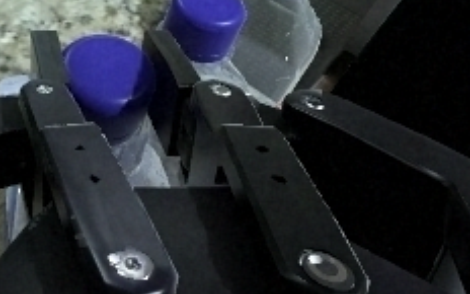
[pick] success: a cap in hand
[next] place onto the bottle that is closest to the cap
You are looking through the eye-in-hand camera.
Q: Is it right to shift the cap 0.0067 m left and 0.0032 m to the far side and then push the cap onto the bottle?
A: Not yet. That move goes the wrong way. Tilt the cap's tail end 3° to the far side, pivoting on its leading end. Move the cap 0.0067 m right and 0.0032 m to the far side. Then slide it straight on.

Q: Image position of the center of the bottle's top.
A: (116, 115)

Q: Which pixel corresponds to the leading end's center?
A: (96, 107)

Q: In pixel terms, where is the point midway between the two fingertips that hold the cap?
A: (96, 62)

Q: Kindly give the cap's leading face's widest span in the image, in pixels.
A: 94

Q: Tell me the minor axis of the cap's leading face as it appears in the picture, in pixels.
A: 74

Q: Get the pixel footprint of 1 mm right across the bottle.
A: 3.2

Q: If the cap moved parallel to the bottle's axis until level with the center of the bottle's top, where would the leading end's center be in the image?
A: (93, 116)

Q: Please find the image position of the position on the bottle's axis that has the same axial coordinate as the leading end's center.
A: (119, 106)
